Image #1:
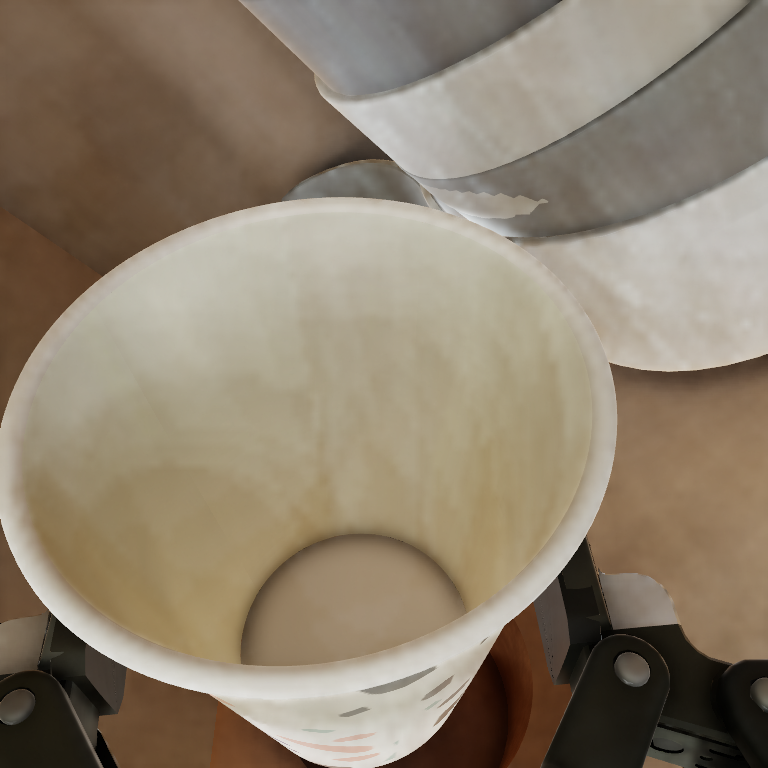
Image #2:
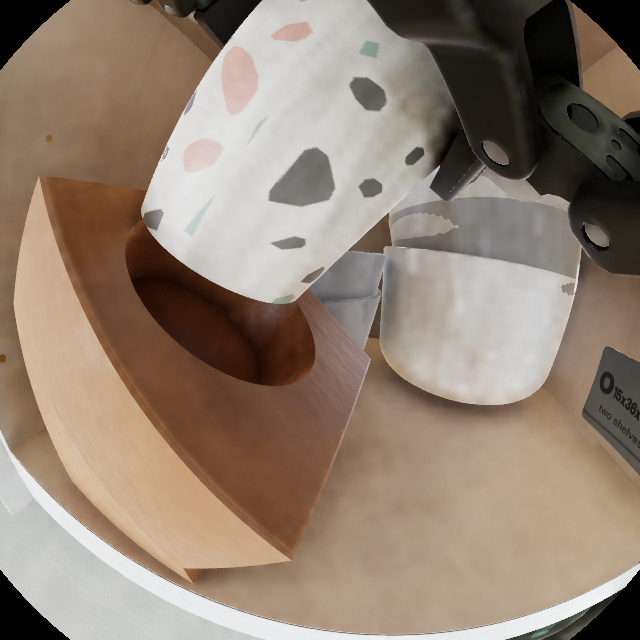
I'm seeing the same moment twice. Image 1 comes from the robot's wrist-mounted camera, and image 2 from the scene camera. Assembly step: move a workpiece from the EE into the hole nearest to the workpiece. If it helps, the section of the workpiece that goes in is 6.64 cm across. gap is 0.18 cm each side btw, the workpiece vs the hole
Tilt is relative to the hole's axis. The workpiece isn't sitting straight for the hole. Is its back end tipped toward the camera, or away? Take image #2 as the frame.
Away
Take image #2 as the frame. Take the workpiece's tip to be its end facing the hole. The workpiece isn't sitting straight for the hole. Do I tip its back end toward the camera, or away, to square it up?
Toward
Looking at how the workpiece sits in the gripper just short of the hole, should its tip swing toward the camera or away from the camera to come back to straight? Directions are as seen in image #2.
Its tip should swing 2° away from the camera.
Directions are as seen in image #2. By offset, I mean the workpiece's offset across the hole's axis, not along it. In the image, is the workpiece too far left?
Yes
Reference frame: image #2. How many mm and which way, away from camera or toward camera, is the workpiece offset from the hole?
9.3 mm away from the camera.
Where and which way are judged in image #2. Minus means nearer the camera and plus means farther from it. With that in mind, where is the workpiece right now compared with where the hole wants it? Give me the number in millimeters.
+9.3 mm
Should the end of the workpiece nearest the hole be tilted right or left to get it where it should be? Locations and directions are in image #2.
left
